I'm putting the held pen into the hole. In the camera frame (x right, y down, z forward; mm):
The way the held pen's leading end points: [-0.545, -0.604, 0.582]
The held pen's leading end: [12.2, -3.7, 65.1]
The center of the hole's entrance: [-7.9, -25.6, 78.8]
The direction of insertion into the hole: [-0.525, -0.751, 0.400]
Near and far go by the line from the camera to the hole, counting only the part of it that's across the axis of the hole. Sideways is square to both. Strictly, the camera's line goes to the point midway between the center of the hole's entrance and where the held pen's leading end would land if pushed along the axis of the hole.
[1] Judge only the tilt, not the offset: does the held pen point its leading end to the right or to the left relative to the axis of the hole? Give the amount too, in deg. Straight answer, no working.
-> 8° left

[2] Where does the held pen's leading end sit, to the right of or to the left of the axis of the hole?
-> right

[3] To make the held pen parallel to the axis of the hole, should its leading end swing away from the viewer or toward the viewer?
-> toward
